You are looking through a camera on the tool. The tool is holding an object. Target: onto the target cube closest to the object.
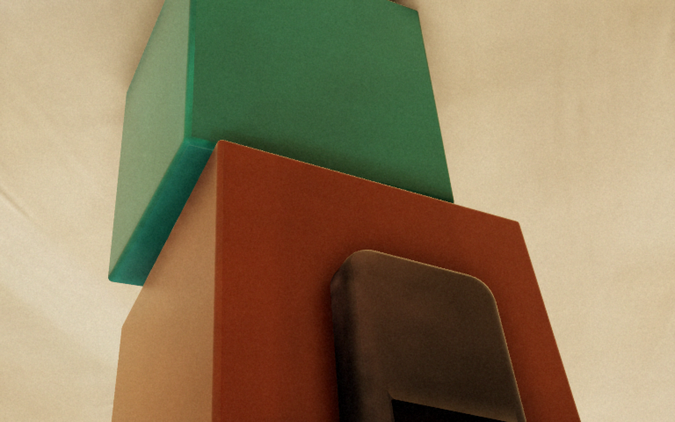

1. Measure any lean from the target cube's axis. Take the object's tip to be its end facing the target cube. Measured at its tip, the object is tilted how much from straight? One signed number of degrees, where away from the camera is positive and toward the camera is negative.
+7°

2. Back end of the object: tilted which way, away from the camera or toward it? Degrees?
Toward the camera, 7°

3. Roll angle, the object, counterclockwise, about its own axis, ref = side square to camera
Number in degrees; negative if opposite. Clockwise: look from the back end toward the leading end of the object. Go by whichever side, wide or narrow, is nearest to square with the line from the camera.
-28

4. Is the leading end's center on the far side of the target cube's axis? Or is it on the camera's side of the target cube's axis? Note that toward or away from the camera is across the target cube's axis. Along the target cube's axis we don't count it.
Far side

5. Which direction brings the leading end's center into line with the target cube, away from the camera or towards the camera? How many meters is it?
Towards, 0.0017 m

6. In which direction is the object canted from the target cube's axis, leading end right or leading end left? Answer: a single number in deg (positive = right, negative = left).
-1

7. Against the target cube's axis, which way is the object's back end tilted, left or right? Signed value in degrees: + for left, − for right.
-1
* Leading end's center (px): (310, 275)
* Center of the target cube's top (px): (272, 245)
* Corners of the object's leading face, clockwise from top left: (218, 136), (520, 219), (370, 366), (121, 325)
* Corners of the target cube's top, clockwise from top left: (185, 138), (458, 204), (330, 316), (106, 282)
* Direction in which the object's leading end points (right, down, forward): [-0.09, -0.77, 0.64]
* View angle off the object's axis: 55°
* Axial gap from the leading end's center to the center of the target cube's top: 0.0051 m
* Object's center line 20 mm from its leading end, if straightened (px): (317, 391)
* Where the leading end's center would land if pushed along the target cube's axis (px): (308, 248)
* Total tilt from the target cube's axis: 7°
